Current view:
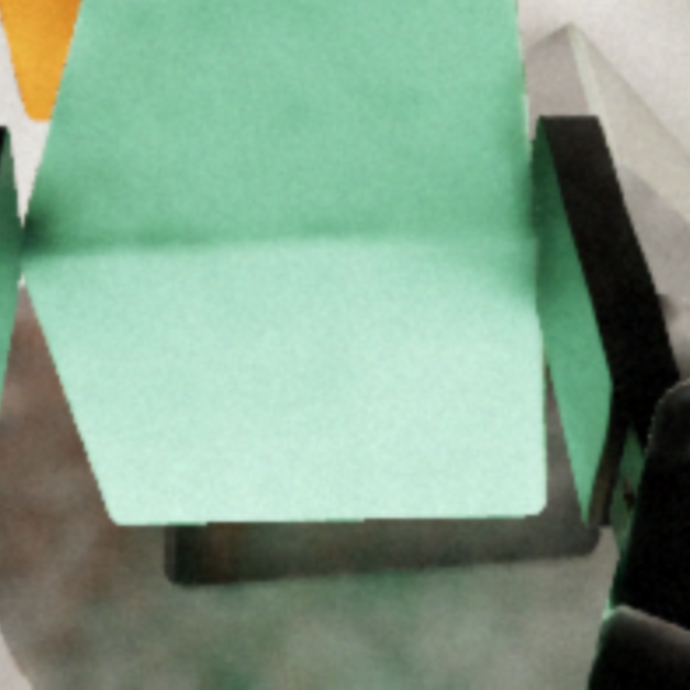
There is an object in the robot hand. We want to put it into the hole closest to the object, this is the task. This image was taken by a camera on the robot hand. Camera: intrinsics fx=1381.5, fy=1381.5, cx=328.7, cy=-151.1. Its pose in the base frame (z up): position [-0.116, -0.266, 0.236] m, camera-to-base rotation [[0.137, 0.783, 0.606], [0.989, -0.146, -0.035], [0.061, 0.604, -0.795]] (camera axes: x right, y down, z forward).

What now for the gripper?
Swing the object's tail end 4.2° right, pivoting on its leading end. Twist it 5.2° counterclockwise, as seen from its tail end. Shift the object 5.0 mm right and 4.9 mm farther from the camera. Then push it straight in.
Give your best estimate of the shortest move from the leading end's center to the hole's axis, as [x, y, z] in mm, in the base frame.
[0.4, 4.9, -5.0]
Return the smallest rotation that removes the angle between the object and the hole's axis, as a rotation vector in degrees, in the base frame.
[0, 0, -4]
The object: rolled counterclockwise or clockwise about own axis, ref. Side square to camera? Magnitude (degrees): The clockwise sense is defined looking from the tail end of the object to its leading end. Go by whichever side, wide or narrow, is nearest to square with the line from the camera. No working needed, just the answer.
clockwise, 14.5°
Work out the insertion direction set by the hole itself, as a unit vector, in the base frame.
[1.00, -0.07, 0.00]
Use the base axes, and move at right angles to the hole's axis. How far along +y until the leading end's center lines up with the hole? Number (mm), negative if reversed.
+4.9
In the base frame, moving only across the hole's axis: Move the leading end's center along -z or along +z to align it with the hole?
-z
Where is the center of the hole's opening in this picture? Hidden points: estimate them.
(368, 384)
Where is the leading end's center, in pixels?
(332, 345)
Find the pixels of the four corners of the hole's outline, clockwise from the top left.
(177, 246), (537, 218), (605, 555), (159, 589)
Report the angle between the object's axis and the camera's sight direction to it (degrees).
33.8°
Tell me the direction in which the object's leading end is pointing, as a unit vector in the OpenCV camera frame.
[0.14, 0.79, 0.60]
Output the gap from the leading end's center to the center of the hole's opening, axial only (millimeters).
19.3 mm
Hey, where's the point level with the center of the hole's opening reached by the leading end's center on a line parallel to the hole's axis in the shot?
(340, 415)
